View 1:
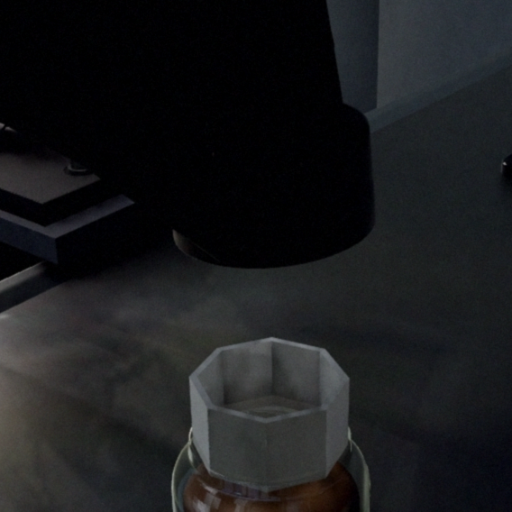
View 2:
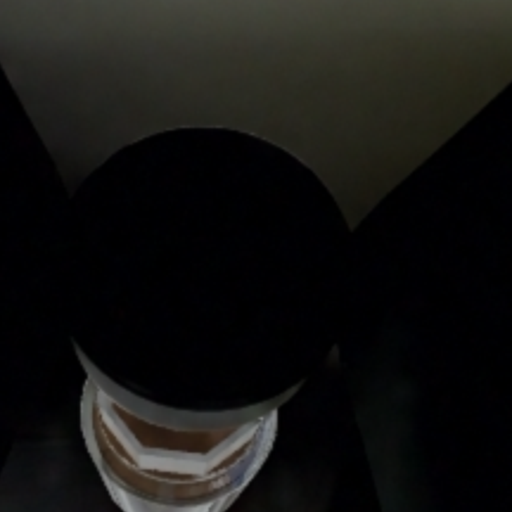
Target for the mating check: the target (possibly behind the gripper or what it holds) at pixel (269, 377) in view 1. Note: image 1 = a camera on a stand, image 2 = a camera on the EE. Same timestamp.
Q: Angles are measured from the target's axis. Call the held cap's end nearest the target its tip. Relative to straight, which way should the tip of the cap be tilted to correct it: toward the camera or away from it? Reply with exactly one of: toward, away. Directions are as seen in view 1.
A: away

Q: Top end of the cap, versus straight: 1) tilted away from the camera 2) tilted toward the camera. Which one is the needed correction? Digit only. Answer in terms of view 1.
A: 2

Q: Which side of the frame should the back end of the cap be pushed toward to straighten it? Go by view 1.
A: Right

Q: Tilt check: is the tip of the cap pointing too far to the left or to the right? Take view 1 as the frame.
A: right

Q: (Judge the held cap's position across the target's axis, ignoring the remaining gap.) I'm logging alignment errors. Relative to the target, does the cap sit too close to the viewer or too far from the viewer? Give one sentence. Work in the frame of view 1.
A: It sits too close to the viewer.

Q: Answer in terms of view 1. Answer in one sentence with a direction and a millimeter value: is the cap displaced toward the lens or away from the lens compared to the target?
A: It is displaced 1.4 mm toward the lens.

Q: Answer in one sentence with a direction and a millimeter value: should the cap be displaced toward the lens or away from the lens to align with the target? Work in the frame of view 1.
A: It should be displaced 1.4 mm away from the lens.

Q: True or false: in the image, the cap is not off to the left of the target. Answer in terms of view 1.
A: True

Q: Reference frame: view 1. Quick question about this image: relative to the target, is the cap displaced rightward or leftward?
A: It's displaced rightward.
